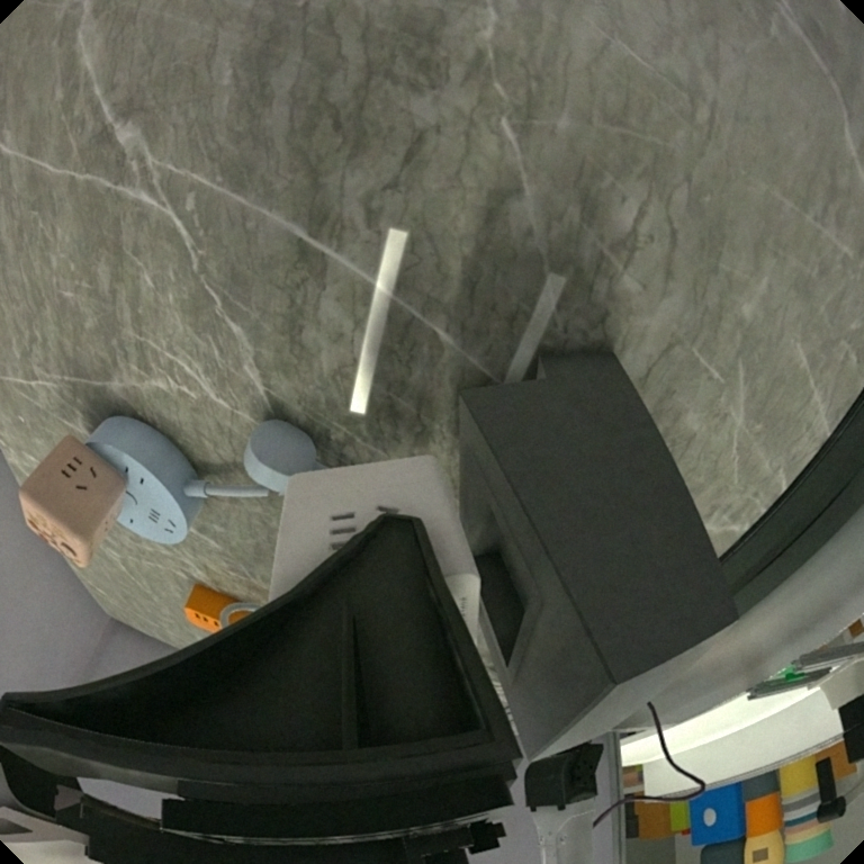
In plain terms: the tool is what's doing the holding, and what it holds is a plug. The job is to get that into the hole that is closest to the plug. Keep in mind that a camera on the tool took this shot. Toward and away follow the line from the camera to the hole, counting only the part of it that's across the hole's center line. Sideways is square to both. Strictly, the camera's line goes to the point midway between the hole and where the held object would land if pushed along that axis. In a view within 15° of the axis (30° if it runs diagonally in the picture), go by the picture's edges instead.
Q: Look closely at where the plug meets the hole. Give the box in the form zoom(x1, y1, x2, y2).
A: zoom(200, 270, 660, 730)
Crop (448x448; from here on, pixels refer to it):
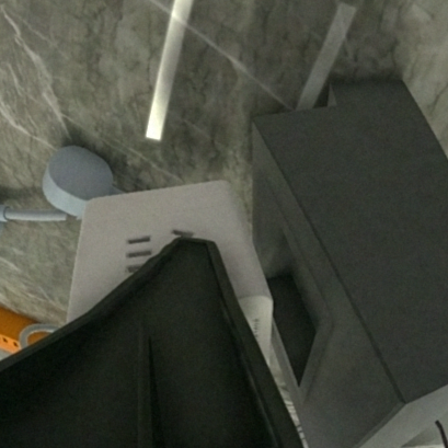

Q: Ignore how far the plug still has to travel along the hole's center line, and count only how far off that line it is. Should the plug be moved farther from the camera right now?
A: Yes

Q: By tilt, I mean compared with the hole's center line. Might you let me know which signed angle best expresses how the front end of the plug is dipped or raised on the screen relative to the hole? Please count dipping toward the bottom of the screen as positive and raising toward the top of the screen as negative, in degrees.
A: +1.8°

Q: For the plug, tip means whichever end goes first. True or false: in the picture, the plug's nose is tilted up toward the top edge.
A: False

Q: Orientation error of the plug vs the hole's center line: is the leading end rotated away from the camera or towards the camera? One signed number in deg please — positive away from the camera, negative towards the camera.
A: -1.4

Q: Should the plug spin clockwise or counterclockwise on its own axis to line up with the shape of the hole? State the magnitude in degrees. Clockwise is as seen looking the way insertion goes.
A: 4.7° clockwise

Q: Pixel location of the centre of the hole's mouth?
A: (282,293)

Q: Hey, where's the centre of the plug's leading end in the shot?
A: (251,283)

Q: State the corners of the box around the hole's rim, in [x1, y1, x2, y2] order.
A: [259, 187, 321, 388]

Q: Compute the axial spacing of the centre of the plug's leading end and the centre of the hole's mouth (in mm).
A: 11.8

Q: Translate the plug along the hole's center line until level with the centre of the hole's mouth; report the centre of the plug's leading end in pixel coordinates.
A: (281,276)

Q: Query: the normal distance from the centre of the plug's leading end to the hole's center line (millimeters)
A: 8.3
